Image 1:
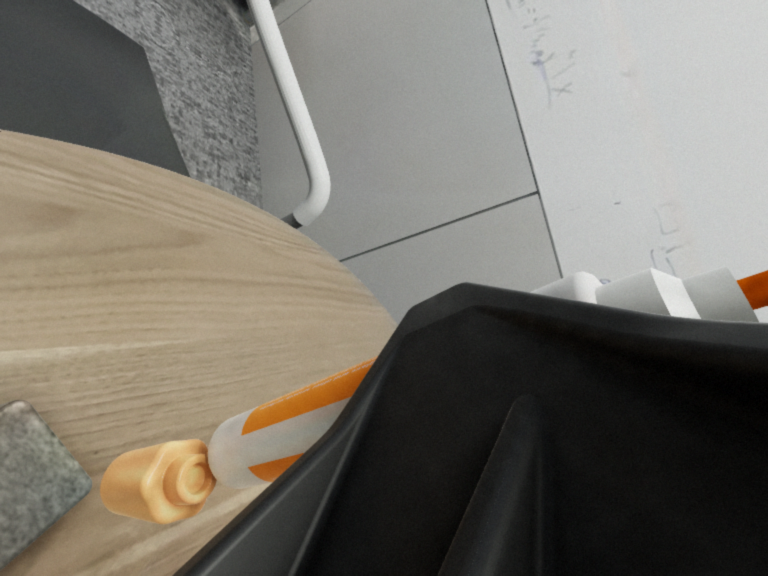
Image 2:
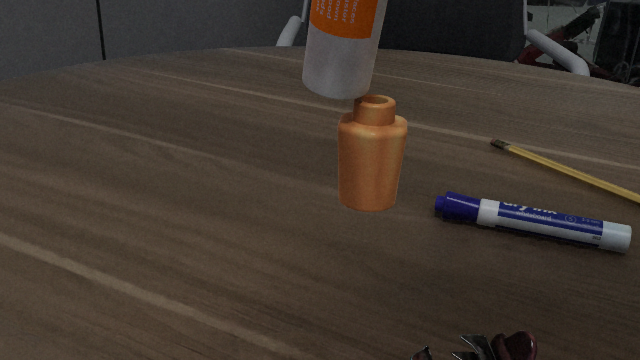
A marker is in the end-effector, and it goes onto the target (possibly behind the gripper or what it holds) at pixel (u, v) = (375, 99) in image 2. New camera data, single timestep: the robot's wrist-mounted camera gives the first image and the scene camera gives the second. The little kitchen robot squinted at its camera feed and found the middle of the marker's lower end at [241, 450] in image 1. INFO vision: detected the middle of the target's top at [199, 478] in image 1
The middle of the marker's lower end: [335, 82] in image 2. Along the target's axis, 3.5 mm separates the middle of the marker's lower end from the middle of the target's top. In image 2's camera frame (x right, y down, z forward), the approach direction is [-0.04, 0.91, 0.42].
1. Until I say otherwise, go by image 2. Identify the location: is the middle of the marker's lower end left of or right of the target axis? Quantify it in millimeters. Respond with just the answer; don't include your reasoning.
left, 10.4 mm

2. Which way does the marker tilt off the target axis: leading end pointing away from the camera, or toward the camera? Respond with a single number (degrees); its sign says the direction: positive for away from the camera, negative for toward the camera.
12

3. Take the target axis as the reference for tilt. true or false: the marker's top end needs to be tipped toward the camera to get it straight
false

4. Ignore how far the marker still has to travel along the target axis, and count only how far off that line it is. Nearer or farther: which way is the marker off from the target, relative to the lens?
Farther

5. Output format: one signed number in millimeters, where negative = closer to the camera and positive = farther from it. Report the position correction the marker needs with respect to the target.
-1.0

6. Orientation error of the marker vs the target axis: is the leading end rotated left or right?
left

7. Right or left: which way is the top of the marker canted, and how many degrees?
Right, 6 degrees
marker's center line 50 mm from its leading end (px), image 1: [377, 409]
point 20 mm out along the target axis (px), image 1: [258, 475]
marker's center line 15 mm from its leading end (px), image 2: [344, 28]
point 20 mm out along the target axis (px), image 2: [381, 20]
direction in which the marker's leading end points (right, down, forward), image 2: [-0.14, 0.79, 0.60]
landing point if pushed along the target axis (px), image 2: [334, 95]
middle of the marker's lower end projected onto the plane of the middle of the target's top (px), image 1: [232, 451]
